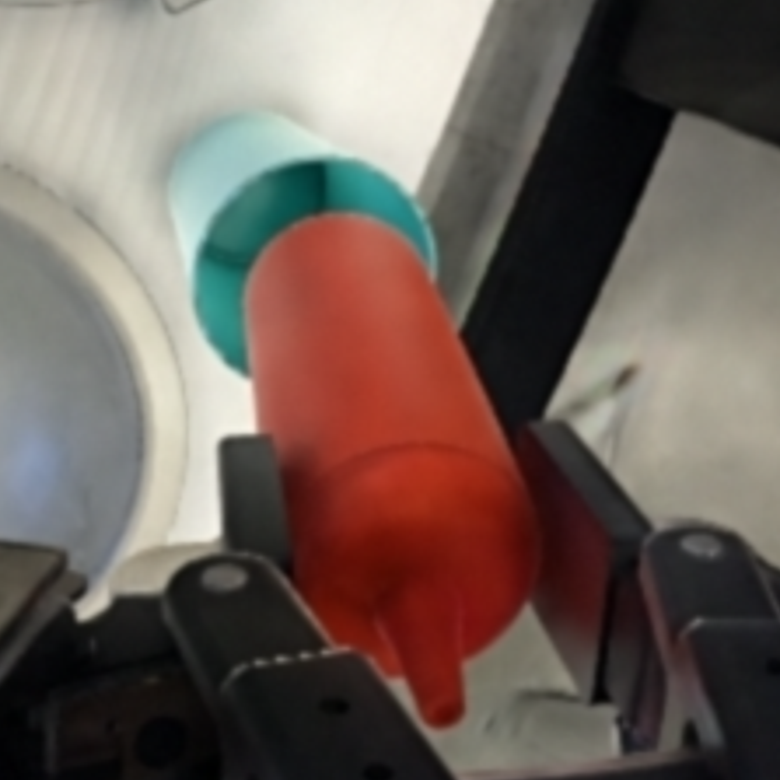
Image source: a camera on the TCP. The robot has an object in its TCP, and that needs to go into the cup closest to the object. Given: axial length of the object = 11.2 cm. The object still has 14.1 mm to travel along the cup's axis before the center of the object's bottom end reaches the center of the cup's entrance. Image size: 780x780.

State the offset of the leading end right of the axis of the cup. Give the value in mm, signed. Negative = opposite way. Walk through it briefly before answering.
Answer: Leading end at x=337, y=298, cup at x=316, y=278
Gap along the axis ≈ 14.1 mm
Pushed straight in, it lands at x=318, y=274
Its miss has a component of 1.5 px right
Scale that way ≈ 5.03 px/mm
Offset = 1.5 / 5.03 = 0.3 mm
=> 0.3
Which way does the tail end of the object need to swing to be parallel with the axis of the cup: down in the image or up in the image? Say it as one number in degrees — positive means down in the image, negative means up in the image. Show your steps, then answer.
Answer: Leading end at x=337, y=298
50 mm back along its center line: x=373, y=433
If it were straight, that would be at x=423, y=413
The difference has a component of 19.3 px down in the image
At about 6.17 px/mm, that's 19.3 / 6.17 = 3.1 mm
Its tail end leans asin(3.1 / 50) = 4° that way, so its leading end points up in the image
=> -4
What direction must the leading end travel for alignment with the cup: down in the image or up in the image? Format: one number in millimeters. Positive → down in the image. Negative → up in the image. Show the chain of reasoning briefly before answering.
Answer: Leading end at x=337, y=298, cup at x=316, y=278
Gap along the axis ≈ 14.1 mm
Pushed straight in, it lands at x=318, y=274
Its miss has a component of 4.7 px up in the image
Scale that way ≈ 4.94 px/mm
Offset = 4.7 / 4.94 = 1.0 mm
=> 1.0
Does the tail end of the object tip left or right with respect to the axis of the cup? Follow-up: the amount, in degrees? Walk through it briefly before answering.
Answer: Leading end at x=337, y=298
50 mm back along its center line: x=373, y=433
If it were straight, that would be at x=423, y=413
The difference has a component of 47.4 px left
At about 6.42 px/mm, that's 47.4 / 6.42 = 7.4 mm
Its tail end leans asin(7.4 / 50) = 9° that way, so its leading end points right
=> Left, 9 degrees
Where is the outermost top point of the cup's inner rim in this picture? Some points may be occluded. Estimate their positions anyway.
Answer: x=322, y=159
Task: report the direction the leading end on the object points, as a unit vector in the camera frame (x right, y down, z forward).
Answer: [0.04, -0.43, 0.90]
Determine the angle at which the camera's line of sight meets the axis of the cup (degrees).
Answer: 24 degrees
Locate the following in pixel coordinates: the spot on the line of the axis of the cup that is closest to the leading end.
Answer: x=335, y=303
